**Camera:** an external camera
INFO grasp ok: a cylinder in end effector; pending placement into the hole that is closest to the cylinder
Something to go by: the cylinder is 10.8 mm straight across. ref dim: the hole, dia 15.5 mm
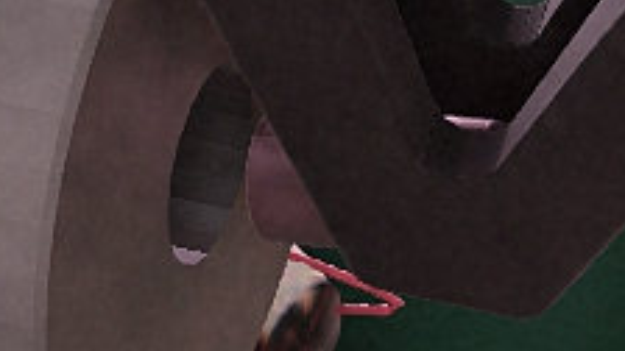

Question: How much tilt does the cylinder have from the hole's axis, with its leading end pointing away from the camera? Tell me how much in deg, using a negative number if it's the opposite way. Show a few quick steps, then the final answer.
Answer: If it were straight, the cylinder would be seen about 73° from end-on
It's seen about 68° from end-on
Its rear end leans 73 - 68 = 5° nearer to the camera, so its leading end points further from the camera
Answer: 5

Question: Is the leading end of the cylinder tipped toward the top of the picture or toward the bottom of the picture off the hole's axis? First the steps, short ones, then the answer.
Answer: Leading end at (271, 171)
10 mm back along its center line: (396, 183)
If it were straight, that would be at (396, 199)
The difference has a component of 16.2 px toward the top of the picture
At about 13.23 px/mm, that's 16.2 / 13.23 = 1.2 mm
Its rear end leans asin(1.2 / 10) = 7° that way, so its leading end points toward the bottom of the picture
Answer: Down

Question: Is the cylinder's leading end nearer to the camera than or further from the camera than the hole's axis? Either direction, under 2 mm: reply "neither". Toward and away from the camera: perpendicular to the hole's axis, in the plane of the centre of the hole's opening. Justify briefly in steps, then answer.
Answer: Leading end at (271, 171), hole at (212, 162)
Gap along the axis ≈ 3.3 mm
Pushed straight in, it lands at (230, 161)
Its miss has a component of 17.7 px further from the camera
Scale that way ≈ 4.41 px/mm
Offset = 17.7 / 4.41 = 4.0 mm
Answer: Further

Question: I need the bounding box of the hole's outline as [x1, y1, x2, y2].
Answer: [168, 59, 252, 264]

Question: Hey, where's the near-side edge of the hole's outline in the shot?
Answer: (175, 154)

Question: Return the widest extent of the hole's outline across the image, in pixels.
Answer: 211 px

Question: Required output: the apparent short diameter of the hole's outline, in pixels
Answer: 71 px

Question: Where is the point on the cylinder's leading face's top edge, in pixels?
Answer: (279, 100)

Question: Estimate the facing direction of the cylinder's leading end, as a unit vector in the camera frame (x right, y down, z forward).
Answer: [-0.98, -0.09, 0.17]

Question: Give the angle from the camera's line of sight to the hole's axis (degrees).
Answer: 71°

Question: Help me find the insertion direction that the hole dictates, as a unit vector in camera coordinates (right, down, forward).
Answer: [-0.97, -0.22, 0.11]
